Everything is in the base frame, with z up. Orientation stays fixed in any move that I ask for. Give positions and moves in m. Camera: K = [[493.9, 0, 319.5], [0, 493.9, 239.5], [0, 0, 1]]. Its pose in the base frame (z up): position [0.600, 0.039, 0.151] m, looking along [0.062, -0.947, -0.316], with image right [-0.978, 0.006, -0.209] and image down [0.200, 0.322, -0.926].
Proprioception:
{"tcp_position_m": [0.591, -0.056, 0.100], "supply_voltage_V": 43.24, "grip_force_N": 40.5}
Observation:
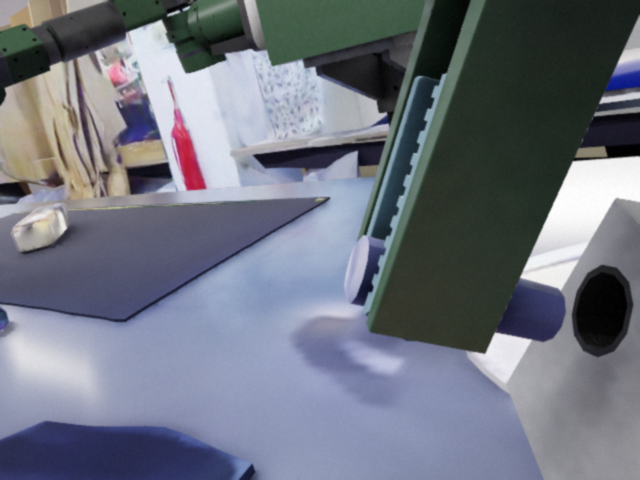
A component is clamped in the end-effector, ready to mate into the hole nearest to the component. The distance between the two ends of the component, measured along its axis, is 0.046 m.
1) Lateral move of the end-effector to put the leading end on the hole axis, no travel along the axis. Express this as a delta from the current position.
[0.000, -0.005, 0.001]
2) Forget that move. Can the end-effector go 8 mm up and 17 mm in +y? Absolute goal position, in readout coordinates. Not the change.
[0.591, -0.039, 0.108]
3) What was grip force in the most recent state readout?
40.5 N
